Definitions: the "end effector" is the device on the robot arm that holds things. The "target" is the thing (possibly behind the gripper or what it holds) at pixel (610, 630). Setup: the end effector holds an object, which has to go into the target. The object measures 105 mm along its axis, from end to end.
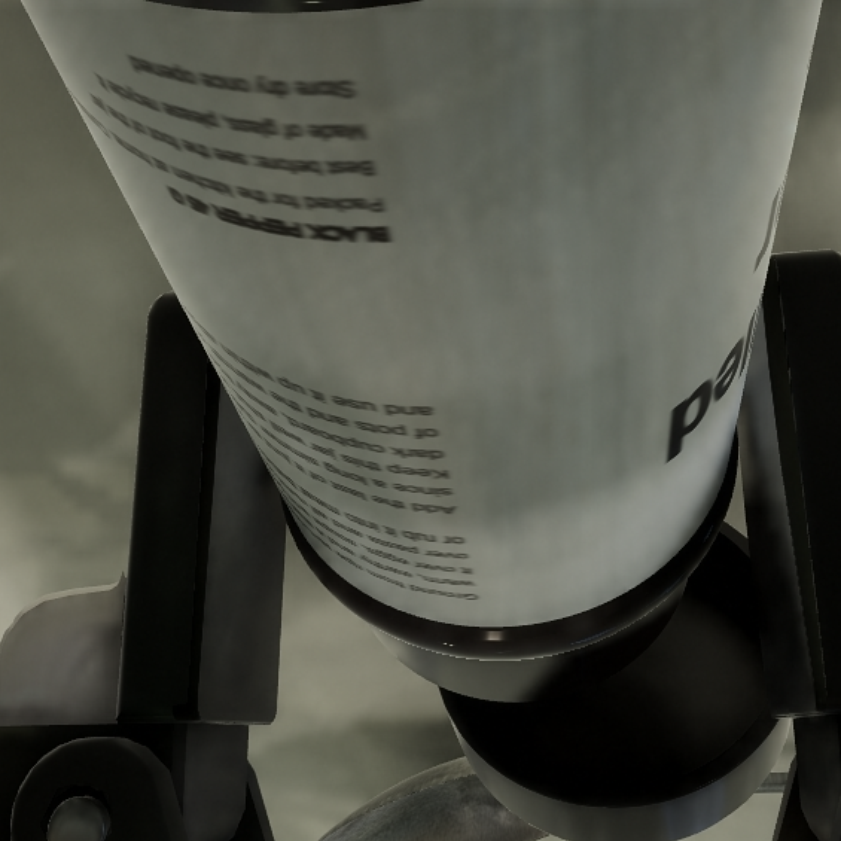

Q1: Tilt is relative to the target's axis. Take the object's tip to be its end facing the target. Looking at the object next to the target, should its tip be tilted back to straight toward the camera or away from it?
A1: Its tip should be tilted back toward the camera.
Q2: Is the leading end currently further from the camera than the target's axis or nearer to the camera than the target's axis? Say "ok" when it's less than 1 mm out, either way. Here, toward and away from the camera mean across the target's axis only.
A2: Further
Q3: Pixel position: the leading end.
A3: (517, 536)
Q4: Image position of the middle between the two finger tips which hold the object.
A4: (494, 288)
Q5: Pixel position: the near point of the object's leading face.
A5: (543, 700)
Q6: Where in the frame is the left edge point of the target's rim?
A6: (448, 658)
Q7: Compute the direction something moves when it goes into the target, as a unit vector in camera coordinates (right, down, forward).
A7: [0.18, 0.64, 0.75]
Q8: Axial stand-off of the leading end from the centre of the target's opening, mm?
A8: 15.8 mm
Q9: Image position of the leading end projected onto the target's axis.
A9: (599, 555)
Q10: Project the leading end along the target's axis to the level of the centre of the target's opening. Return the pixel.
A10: (534, 610)
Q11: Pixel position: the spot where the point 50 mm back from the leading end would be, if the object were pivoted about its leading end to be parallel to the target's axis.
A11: (426, 156)
